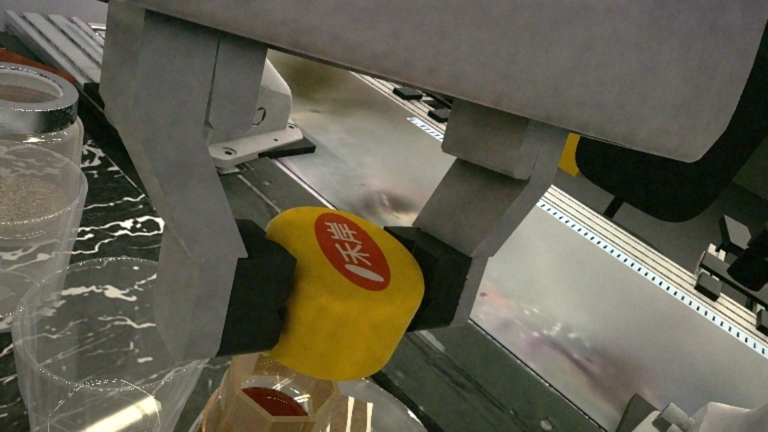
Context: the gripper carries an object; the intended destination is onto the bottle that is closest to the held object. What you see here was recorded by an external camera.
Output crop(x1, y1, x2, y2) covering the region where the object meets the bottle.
crop(160, 112, 480, 432)
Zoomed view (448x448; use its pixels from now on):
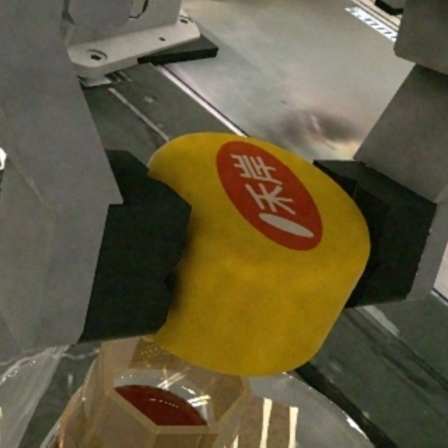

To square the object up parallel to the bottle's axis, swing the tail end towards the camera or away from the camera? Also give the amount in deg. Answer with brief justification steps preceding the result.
Lower end at (222, 288)
10 mm back along its center line: (248, 233)
If it were straight, that would be at (246, 235)
The difference has a component of 3.3 px away from the camera
At about 4.64 px/mm, that's 3.3 / 4.64 = 0.7 mm
Its tail end leans asin(0.7 / 10) = 4° that way, so its lower end points towards the camera
Answer: towards, 4 degrees

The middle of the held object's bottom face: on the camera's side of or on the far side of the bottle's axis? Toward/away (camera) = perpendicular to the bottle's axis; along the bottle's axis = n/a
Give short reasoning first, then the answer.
Lower end at (222, 288), bottle at (178, 368)
Gap along the axis ≈ 24.6 mm
Pushed straight on, it lands at (174, 400)
Its miss has a component of 31.7 px towards the camera
Scale that way ≈ 5.15 px/mm
Offset = 31.7 / 5.15 = 6.2 mm
Answer: camera's side

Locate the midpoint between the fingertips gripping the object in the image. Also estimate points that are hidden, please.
(231, 307)

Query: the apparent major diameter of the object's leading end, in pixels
227 px

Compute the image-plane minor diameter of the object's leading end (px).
143 px

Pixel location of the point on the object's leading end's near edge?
(191, 365)

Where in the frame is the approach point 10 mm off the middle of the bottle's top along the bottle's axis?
(195, 326)

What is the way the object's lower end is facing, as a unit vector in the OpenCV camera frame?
[-0.39, 0.82, 0.41]
